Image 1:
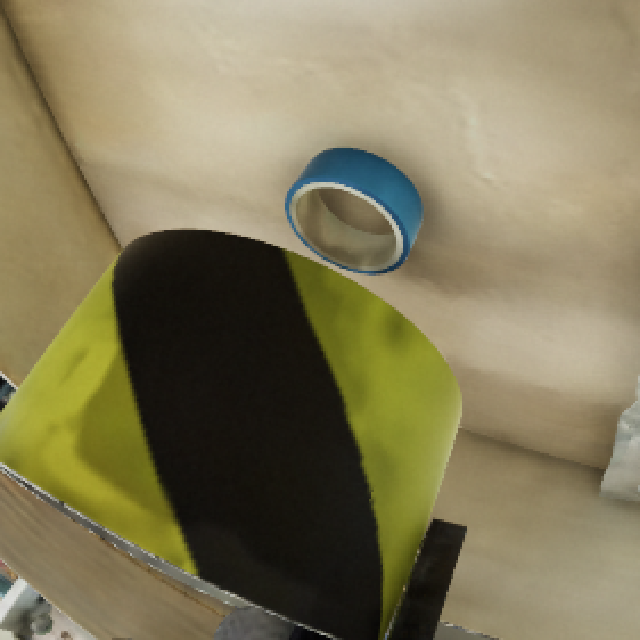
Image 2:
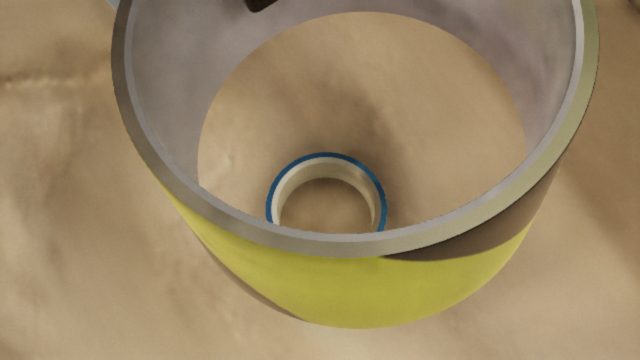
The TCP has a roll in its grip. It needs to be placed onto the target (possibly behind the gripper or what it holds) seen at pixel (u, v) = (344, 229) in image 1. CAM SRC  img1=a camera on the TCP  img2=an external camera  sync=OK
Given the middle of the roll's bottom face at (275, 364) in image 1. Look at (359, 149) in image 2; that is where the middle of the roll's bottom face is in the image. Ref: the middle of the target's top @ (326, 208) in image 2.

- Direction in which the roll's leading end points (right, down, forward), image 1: [0.40, -0.65, 0.64]
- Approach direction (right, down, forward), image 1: [0.47, -0.67, 0.58]
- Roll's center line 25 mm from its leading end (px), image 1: (227, 457)
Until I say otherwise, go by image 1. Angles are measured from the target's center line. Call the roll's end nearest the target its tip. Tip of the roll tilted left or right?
Left
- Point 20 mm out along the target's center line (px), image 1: (309, 289)
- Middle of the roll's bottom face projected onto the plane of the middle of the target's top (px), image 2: (352, 198)
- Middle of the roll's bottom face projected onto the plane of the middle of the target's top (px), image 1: (342, 248)
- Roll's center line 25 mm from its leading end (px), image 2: (354, 99)
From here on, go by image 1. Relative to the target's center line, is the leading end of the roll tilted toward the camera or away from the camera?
Away
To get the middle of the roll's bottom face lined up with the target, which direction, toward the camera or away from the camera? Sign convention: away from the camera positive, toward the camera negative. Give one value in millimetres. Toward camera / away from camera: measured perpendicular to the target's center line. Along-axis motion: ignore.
-8.0
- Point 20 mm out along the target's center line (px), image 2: (326, 184)
